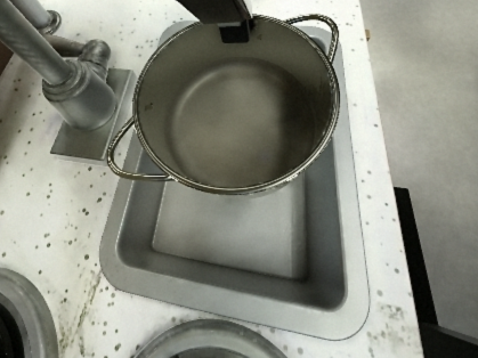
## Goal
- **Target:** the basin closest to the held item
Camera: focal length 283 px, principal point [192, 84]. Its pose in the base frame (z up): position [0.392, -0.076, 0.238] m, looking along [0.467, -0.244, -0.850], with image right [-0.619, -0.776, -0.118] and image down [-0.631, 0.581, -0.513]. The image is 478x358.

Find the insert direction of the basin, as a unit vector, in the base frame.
[0.00, 0.00, -1.00]

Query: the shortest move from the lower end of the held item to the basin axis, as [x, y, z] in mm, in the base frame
[1.5, -0.1, 0.0]

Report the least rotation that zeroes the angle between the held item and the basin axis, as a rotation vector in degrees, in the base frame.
[4, -5, 0]

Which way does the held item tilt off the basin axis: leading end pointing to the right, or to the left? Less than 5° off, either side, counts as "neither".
right

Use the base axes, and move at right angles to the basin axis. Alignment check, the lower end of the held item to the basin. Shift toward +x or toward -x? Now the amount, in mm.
1 mm +x
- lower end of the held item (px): [237, 125]
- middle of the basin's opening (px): [236, 131]
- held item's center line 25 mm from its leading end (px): [234, 111]
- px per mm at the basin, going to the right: 1.2
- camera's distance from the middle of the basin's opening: 25.3 cm

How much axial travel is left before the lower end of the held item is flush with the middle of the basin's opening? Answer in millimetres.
Unclear at this size: roughly 7 to 33 mm. A closer look would settle it.
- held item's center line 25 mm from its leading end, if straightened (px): [238, 112]
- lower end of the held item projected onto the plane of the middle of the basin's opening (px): [237, 132]
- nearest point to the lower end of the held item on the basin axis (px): [236, 124]
